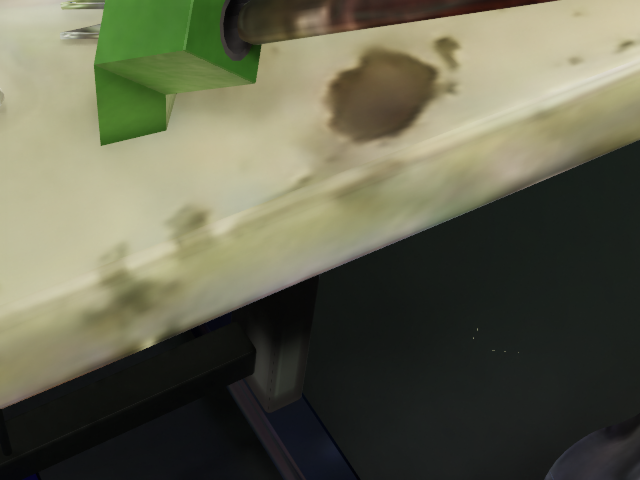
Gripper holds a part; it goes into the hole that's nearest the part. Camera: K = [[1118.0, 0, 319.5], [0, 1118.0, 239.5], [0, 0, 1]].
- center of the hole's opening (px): (238, 24)
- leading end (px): (243, 22)
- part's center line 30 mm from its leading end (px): (341, 7)
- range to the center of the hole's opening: 29.5 cm
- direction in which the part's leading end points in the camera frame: [-0.82, 0.02, 0.57]
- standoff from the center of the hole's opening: 2.2 mm
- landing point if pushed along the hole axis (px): (237, 23)
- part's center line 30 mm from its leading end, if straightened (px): (333, 7)
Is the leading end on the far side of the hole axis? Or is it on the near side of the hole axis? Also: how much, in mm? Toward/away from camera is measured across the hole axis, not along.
near side, 0.1 mm
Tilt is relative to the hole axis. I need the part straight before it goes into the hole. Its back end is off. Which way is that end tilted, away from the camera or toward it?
Away from the camera.
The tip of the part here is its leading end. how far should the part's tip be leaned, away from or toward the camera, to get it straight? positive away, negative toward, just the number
+5.9°
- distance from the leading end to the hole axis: 0.2 mm
